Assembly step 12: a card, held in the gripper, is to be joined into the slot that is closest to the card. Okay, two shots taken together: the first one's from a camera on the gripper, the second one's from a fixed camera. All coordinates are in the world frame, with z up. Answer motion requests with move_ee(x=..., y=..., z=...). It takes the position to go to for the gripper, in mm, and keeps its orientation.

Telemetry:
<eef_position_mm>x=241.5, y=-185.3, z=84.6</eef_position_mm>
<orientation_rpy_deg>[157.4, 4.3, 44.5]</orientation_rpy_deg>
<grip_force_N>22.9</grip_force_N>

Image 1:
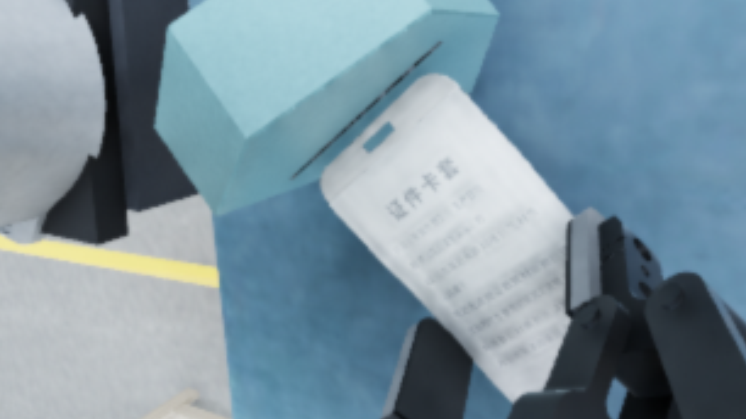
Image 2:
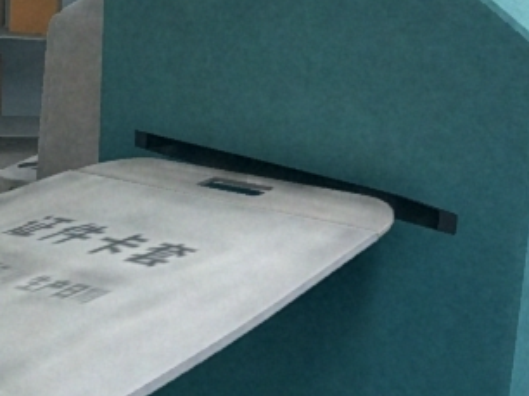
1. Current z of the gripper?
84.6
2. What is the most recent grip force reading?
22.9 N
